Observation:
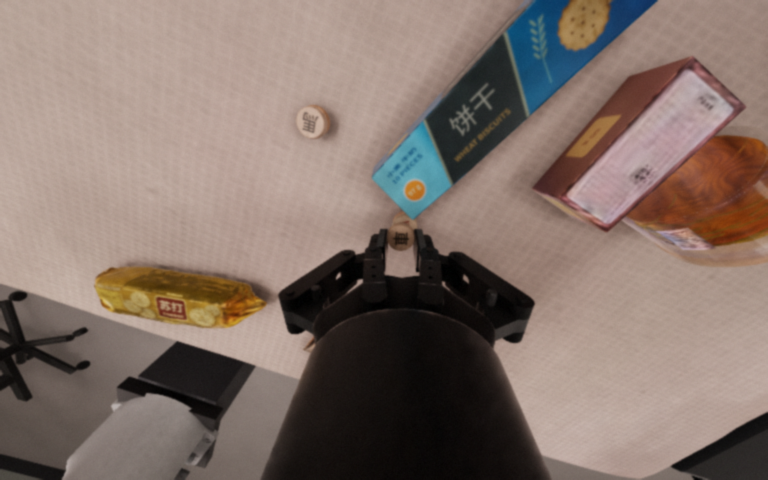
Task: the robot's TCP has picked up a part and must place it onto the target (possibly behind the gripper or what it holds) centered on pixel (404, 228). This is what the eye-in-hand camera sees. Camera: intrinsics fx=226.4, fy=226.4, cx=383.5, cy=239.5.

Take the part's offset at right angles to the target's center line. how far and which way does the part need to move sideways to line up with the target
3.8 mm right
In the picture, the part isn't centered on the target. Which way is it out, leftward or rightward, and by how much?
Leftward, 3.8 mm
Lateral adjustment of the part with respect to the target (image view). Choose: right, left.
Right
